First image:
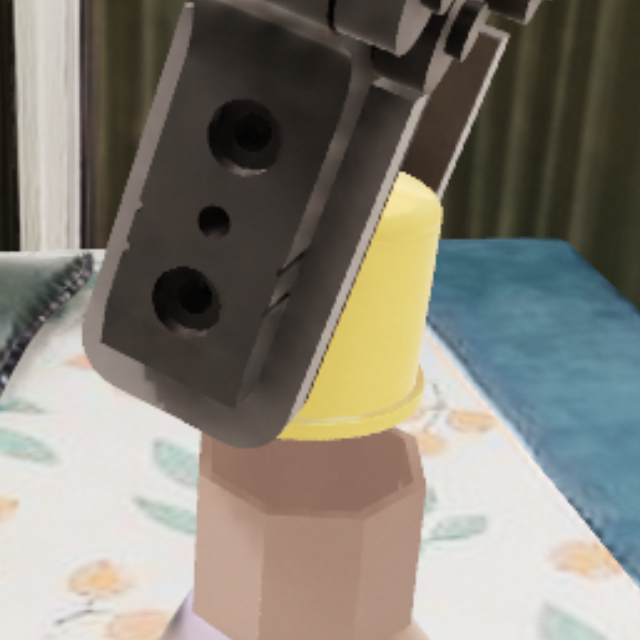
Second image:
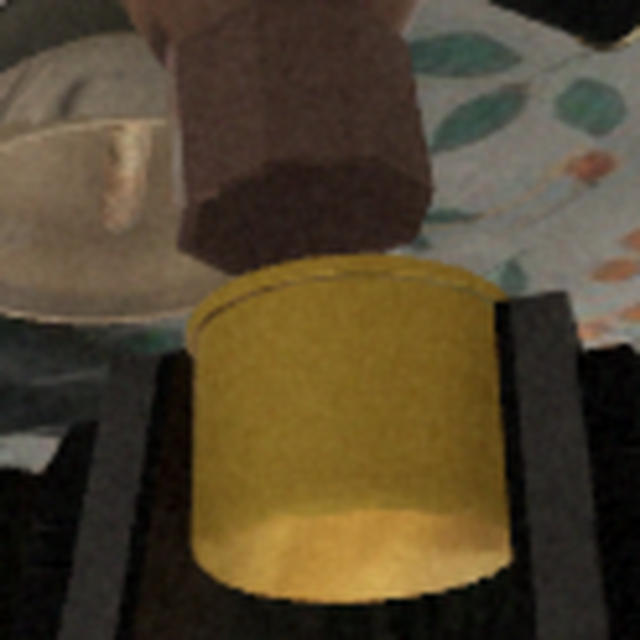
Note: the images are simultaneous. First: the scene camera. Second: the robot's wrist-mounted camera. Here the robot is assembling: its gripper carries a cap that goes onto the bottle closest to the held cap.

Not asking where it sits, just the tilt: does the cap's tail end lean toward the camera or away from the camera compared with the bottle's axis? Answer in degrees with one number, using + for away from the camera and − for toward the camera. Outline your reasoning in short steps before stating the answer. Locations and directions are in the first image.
If it were straight, the cap would be seen about 62° from end-on
It's seen about 67° from end-on
Its tail end leans 67 - 62 = 5° away from the camera, so its leading end points toward the camera
=> +5
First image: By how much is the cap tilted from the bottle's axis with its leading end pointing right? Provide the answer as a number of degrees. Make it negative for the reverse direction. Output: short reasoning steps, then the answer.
Leading end at [272, 373]
10 mm back along its center line: [283, 287]
If it were straight, that would be at [278, 290]
The difference has a component of 5.0 px right
At about 9.38 px/mm, that's 5.0 / 9.38 = 0.5 mm
Its tail end leans asin(0.5 / 10) = 3° that way, so its leading end points left
=> -3
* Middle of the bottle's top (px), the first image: [309, 454]
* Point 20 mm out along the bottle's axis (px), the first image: [321, 293]
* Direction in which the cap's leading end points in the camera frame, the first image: [-0.09, 0.95, 0.31]
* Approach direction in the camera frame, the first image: [-0.02, 0.92, 0.38]
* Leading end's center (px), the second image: [352, 328]
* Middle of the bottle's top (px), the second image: [306, 222]
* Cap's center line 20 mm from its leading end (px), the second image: [360, 533]
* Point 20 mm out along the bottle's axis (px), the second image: [331, 412]
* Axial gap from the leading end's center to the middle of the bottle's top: 10.4 mm
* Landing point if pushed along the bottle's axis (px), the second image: [338, 234]
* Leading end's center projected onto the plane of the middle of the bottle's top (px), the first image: [267, 455]
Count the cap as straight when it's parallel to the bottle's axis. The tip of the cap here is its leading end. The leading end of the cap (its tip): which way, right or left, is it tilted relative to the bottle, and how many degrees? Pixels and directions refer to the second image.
Right, 6°
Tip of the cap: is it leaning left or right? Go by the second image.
Right.
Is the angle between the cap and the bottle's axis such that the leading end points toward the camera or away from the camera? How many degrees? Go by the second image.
0 degrees
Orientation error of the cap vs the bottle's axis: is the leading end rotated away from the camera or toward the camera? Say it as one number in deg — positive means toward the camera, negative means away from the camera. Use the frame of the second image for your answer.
0
